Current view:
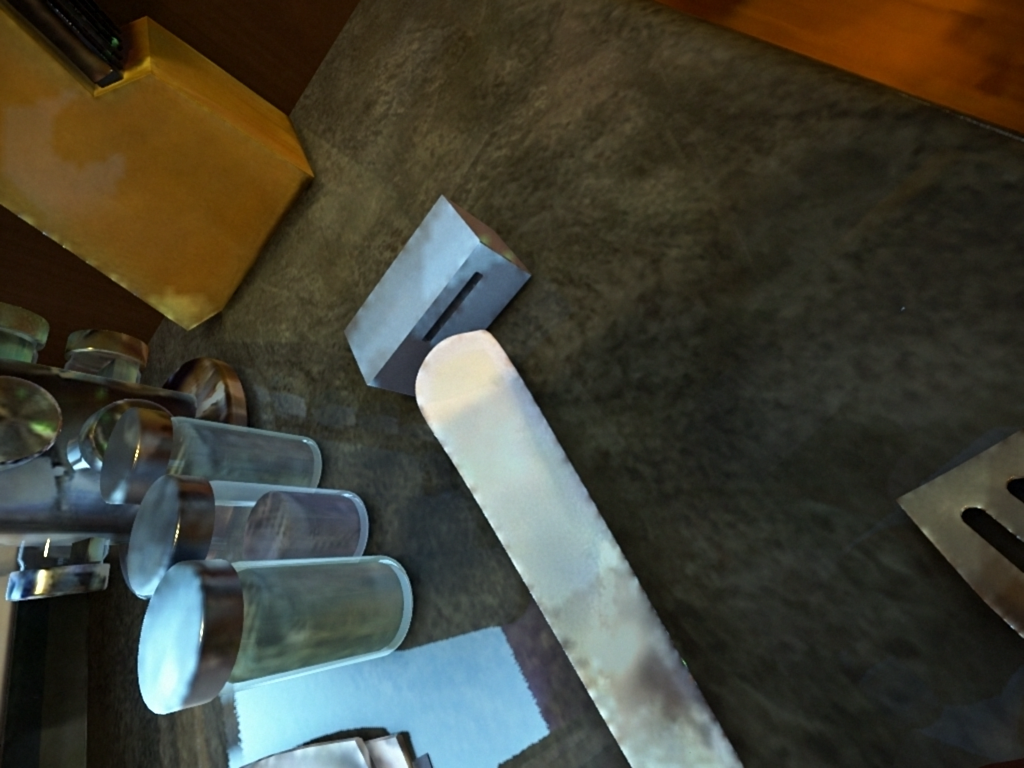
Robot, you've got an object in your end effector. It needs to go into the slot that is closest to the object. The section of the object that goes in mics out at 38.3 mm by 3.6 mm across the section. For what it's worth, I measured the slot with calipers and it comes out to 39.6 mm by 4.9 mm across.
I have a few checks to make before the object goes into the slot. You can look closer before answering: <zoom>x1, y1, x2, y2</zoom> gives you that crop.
<zoom>250, 220, 690, 660</zoom>
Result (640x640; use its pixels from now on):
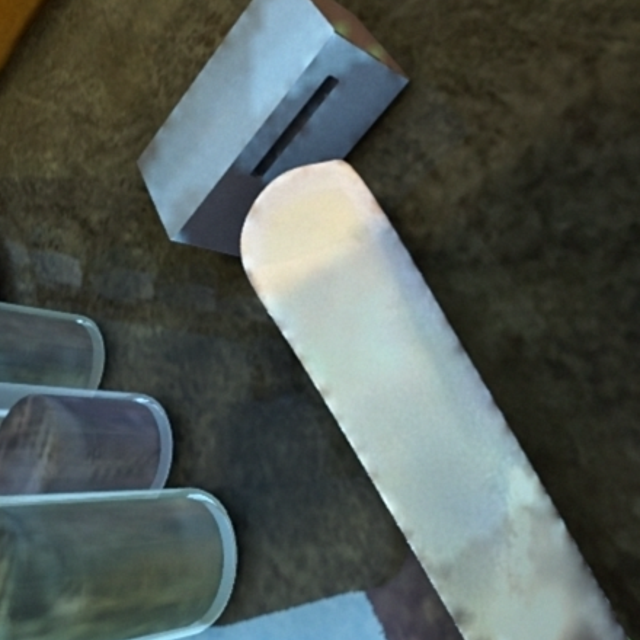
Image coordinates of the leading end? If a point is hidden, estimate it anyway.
(279, 180)
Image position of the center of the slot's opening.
(293, 128)
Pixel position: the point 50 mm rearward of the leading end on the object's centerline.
(358, 315)
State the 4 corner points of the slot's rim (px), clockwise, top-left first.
(328, 74), (340, 80), (260, 179), (248, 175)
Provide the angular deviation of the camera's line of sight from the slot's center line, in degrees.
45°
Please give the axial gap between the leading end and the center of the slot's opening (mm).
18.6 mm
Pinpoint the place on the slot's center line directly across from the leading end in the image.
(319, 168)
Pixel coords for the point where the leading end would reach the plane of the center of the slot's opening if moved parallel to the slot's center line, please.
(254, 139)
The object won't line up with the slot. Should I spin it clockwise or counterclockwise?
Spin it 21° counterclockwise.
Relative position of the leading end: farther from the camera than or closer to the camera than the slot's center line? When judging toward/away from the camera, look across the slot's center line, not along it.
Closer
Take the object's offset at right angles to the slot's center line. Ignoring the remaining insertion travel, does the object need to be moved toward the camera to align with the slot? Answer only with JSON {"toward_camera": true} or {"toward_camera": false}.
{"toward_camera": false}
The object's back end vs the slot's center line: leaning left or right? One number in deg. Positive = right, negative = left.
0
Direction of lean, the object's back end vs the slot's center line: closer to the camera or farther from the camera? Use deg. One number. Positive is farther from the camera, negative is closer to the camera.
-1
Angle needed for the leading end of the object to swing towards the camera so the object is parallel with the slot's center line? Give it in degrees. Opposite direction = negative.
1
